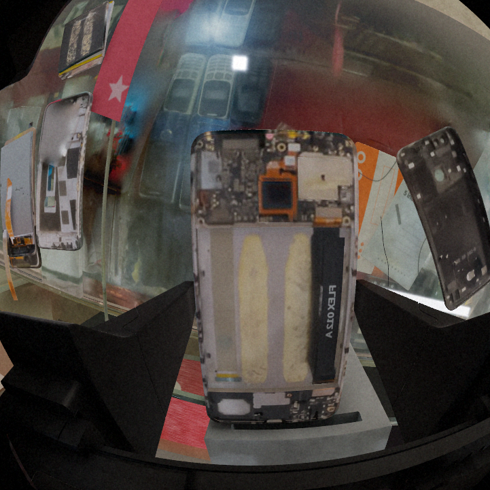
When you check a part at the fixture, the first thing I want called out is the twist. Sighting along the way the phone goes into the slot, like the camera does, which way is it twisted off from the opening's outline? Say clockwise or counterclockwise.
counterclockwise
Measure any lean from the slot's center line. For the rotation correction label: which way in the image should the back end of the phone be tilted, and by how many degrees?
Left, 4°
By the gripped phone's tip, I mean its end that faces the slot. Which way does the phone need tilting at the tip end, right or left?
Right
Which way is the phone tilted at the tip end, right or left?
Left
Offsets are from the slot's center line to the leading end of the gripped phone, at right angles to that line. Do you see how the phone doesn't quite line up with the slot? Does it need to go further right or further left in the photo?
It needs to go further right.
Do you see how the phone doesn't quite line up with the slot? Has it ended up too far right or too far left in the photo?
It's ended up too far left.
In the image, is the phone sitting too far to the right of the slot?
No
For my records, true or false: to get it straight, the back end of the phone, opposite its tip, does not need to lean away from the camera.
True
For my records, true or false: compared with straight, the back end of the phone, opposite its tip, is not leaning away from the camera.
False
